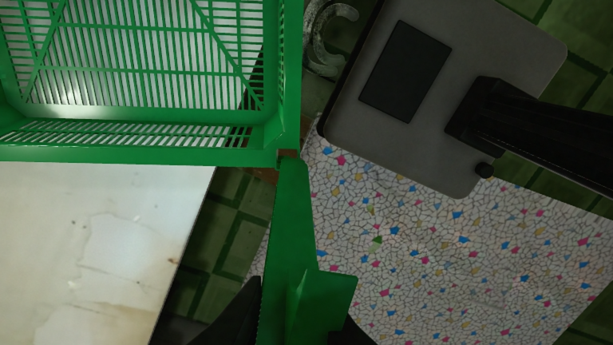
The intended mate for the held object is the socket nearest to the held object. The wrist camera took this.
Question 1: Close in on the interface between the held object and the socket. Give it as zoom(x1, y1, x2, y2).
zoom(250, 130, 350, 230)
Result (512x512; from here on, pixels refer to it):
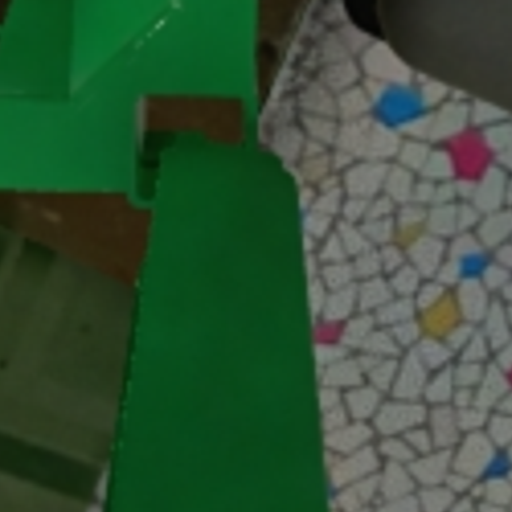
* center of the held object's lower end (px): [220, 195]
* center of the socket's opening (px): [191, 149]
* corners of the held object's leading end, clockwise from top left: [176, 134], [284, 154], [262, 254], [156, 234]
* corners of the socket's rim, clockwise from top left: [135, 94], [249, 97], [245, 202], [135, 199]
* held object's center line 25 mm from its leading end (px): [217, 262]
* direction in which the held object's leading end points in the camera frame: [-0.03, -0.36, 0.93]
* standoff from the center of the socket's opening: 4.8 mm
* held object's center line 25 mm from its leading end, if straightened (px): [218, 263]
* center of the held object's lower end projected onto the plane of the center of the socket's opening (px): [220, 183]
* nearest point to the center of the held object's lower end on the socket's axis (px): [190, 160]

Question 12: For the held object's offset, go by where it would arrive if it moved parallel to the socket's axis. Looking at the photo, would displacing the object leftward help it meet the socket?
Yes

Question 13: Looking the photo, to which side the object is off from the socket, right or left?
Right

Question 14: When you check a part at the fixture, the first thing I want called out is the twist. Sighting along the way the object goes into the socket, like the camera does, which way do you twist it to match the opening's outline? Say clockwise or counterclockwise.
counterclockwise

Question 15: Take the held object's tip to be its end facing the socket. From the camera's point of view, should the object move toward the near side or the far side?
Toward the near side.

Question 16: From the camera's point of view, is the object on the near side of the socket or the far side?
The far side.
